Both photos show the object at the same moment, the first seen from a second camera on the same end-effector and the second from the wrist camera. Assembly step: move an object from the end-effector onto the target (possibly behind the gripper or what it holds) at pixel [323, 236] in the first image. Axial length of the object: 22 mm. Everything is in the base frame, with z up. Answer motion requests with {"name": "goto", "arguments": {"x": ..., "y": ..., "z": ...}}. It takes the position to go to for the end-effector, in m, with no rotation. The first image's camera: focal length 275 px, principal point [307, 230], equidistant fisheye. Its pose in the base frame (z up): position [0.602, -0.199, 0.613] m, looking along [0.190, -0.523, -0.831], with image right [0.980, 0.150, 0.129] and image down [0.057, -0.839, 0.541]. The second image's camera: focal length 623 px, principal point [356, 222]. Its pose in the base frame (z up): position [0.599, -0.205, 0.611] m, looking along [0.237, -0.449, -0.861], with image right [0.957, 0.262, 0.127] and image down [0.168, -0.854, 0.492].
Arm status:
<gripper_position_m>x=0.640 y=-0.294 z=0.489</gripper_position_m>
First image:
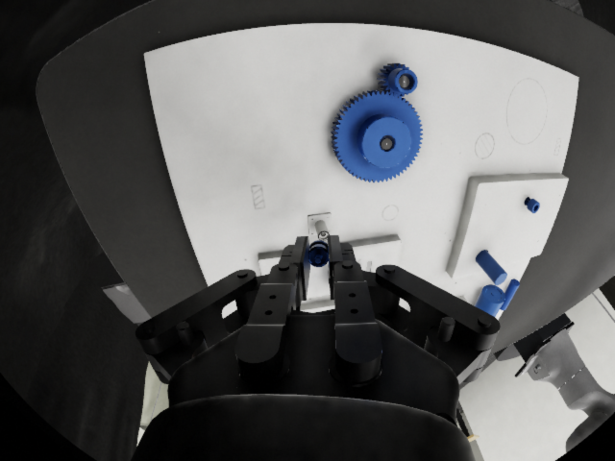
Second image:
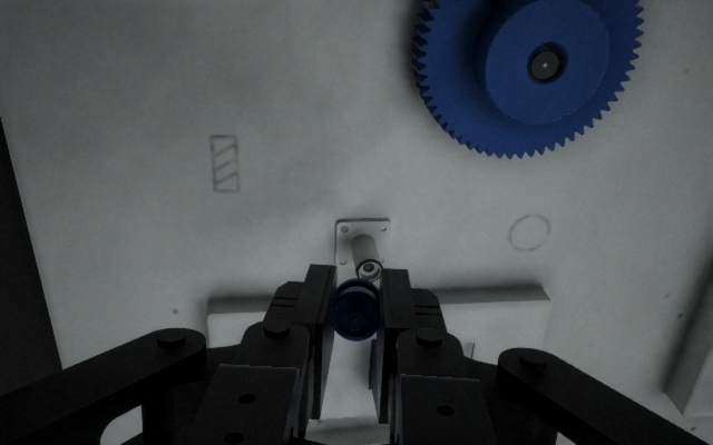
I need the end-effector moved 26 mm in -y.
{"name": "goto", "arguments": {"x": 0.640, "y": -0.320, "z": 0.489}}
